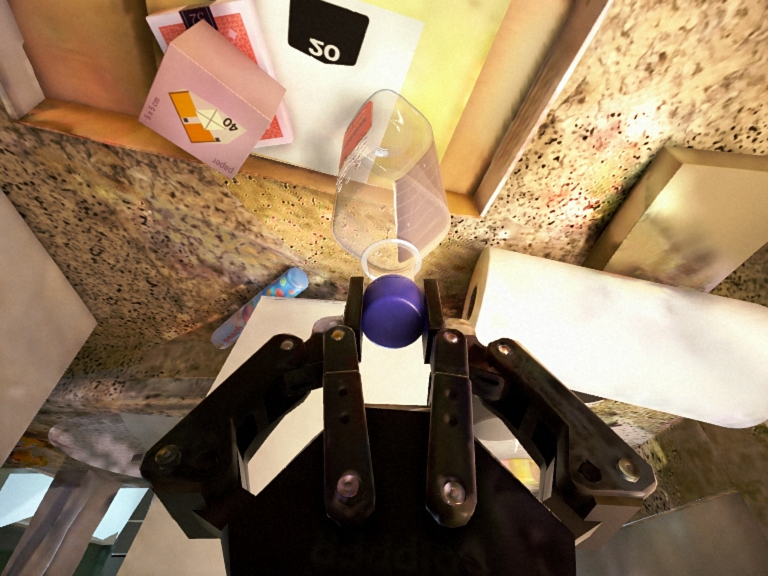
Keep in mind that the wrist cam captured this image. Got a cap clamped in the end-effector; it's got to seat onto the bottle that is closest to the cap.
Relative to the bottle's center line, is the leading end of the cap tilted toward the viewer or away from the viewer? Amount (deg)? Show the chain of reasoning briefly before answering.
If it were straight, the cap would be seen about 50° from end-on
It's seen about 31° from end-on
Its back end leans 50 - 31 = 19° toward the viewer, so its leading end points away from the viewer
So: 19° away
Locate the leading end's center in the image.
(392, 299)
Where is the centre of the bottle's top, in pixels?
(391, 288)
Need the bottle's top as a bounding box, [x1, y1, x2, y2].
[369, 272, 414, 302]
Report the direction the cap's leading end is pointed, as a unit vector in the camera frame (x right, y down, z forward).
[0.01, -0.49, 0.87]
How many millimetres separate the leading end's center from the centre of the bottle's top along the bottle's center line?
8.3 mm
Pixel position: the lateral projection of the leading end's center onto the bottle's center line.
(392, 300)
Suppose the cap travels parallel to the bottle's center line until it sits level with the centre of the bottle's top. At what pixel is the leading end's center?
(392, 287)
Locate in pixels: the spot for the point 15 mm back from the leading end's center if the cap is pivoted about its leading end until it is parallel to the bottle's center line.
(393, 324)
